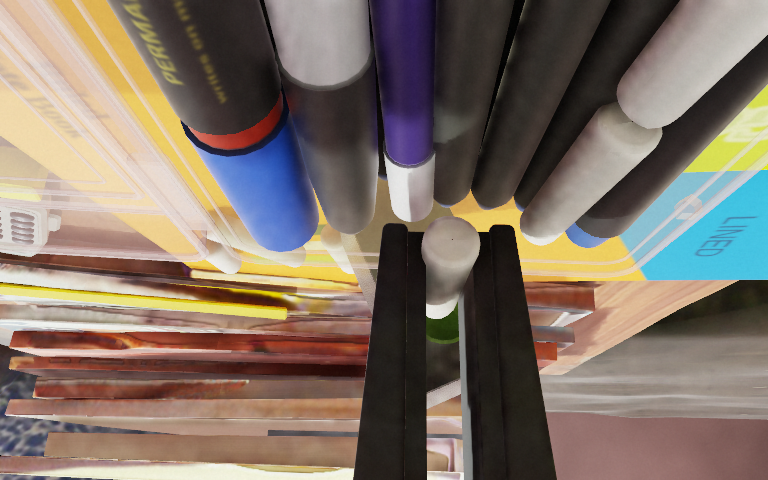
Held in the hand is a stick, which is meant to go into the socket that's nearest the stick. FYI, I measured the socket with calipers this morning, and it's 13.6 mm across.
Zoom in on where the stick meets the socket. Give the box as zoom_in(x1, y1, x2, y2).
zoom_in(370, 250, 500, 380)
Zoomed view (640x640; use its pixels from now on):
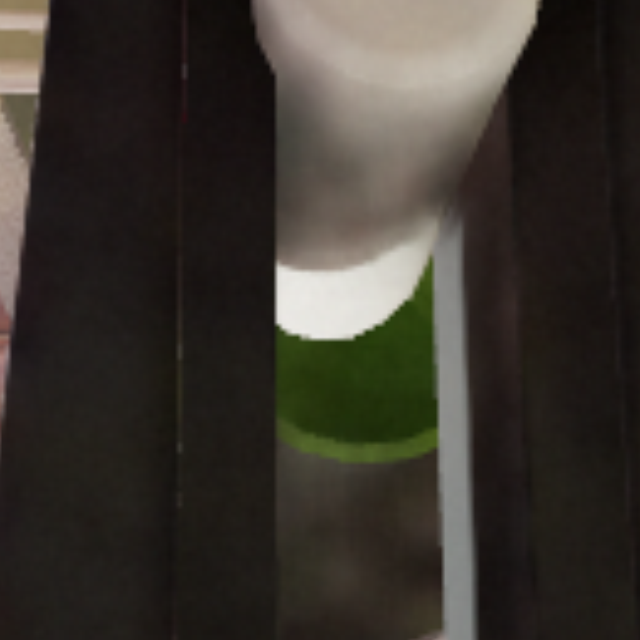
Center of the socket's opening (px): (361, 291)
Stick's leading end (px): (324, 249)
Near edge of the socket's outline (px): (315, 437)
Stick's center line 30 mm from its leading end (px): (388, 17)
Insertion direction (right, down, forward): [0.00, 0.36, 0.93]
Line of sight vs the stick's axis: 16 deg
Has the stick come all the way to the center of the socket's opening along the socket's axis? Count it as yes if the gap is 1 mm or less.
No
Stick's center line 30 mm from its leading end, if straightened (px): (391, 15)
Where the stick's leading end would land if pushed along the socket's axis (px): (315, 280)
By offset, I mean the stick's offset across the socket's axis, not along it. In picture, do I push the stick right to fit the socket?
Yes
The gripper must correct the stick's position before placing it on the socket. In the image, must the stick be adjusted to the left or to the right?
To the right
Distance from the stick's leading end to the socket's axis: 0.21 cm
